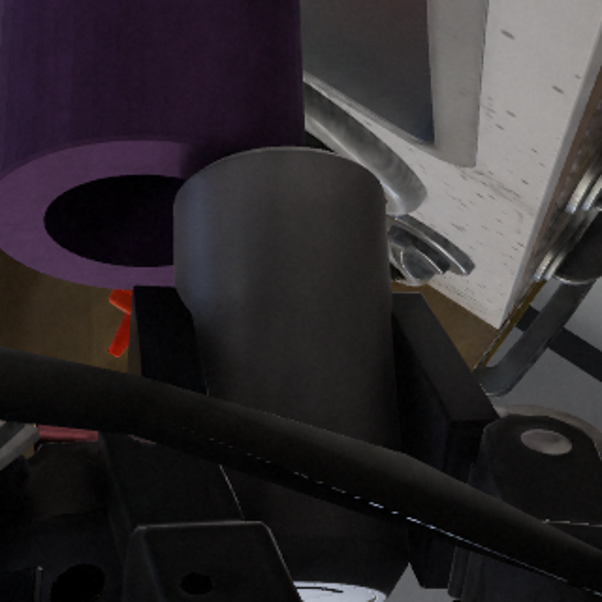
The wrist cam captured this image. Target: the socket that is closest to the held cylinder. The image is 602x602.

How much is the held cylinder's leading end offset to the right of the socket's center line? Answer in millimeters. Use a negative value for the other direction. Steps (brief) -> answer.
Leading end at [277, 190], socket at [143, 224]
Gap along the axis ≈ 1.3 mm
Pushed straight in, it lands at [277, 182]
Its miss has a component of 134.3 px to the right
Scale that way ≈ 7.24 px/mm
Offset = 134.3 / 7.24 = 18.5 mm
Answer: 18.5
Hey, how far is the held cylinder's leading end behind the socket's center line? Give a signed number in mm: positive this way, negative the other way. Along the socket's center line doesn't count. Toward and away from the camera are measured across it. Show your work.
Leading end at [277, 190], socket at [143, 224]
Gap along the axis ≈ 1.3 mm
Pushed straight in, it lands at [277, 182]
Its miss has a component of 39.4 px toward the viewer
Scale that way ≈ 3.44 px/mm
Offset = 39.4 / 3.44 = 11.5 mm
Answer: -11.5
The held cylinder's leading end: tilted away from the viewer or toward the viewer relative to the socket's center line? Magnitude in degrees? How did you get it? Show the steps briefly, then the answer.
Leading end at [277, 190]
30 mm back along its center line: [285, 403]
If it were straight, that would be at [283, 402]
The difference has a component of 1.2 px away from the viewer
At about 2.69 px/mm, that's 1.2 / 2.69 = 0.4 mm
Its back end leans asin(0.4 / 30) = 1° that way, so its leading end points toward the viewer
Answer: 1° toward
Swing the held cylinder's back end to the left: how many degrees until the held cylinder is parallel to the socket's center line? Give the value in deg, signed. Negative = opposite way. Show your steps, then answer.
Leading end at [277, 190]
30 mm back along its center line: [285, 403]
If it were straight, that would be at [283, 402]
The difference has a component of 1.8 px to the right
At about 8.08 px/mm, that's 1.8 / 8.08 = 0.2 mm
Its back end leans asin(0.2 / 30) = 0° that way
Answer: 0
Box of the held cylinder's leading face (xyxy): [176, 138, 380, 235]
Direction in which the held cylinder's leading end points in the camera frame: [0.02, -0.94, 0.35]
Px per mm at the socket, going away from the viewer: 3.2
